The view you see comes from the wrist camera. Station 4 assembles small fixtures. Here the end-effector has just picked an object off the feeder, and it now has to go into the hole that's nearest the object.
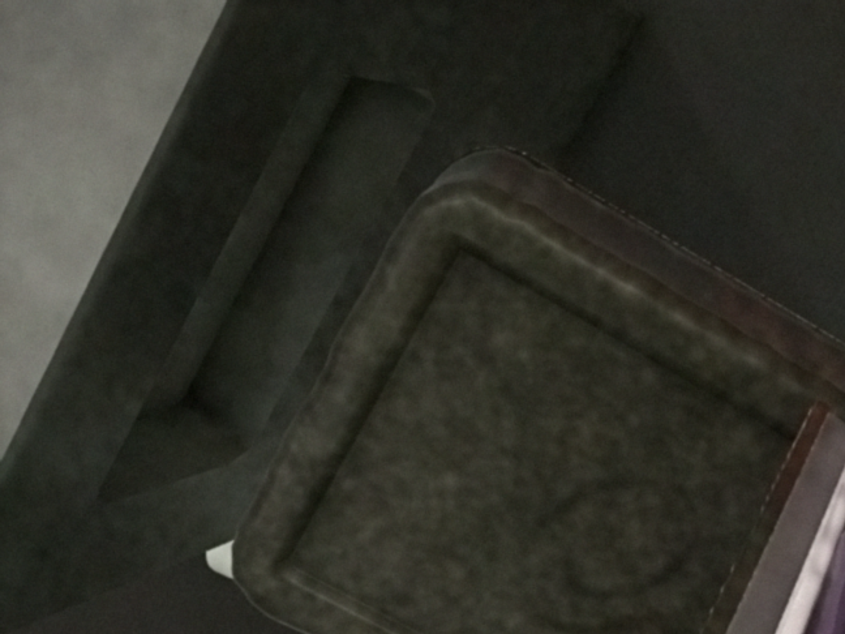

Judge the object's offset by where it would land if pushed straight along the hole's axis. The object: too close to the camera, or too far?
Too close
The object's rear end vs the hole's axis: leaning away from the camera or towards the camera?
away
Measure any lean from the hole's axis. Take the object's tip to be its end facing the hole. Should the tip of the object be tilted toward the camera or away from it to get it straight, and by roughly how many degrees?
Away from the camera, 15°
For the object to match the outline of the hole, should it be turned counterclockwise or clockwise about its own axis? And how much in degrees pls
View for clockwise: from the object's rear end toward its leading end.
clockwise, 1 degree
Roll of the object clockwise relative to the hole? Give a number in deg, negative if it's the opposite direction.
-1
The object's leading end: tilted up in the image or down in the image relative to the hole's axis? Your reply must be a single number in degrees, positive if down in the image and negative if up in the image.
5
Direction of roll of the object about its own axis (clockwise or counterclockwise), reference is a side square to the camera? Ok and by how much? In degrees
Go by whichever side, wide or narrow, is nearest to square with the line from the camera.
counterclockwise, 17 degrees
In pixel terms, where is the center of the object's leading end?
(341, 342)
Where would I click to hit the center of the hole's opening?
(276, 289)
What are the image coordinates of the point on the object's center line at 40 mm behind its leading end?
(667, 523)
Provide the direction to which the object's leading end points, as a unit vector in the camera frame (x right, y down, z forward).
[-0.86, -0.48, -0.18]
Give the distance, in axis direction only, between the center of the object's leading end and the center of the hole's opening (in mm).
15.7 mm
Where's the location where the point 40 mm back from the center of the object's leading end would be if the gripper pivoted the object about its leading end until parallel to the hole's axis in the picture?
(656, 552)
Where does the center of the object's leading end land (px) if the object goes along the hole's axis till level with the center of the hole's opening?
(220, 262)
